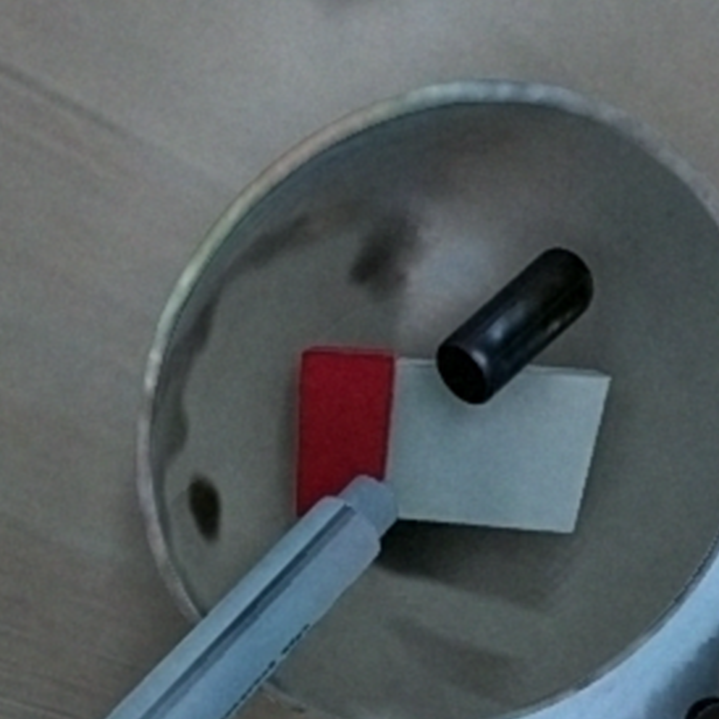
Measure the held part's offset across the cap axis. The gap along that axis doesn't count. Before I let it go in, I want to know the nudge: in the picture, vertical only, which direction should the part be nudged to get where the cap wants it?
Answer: Up

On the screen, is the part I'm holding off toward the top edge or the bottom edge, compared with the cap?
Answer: bottom

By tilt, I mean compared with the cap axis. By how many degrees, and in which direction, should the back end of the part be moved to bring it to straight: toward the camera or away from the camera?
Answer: 12°, away from the camera

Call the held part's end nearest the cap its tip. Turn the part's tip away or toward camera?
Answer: toward
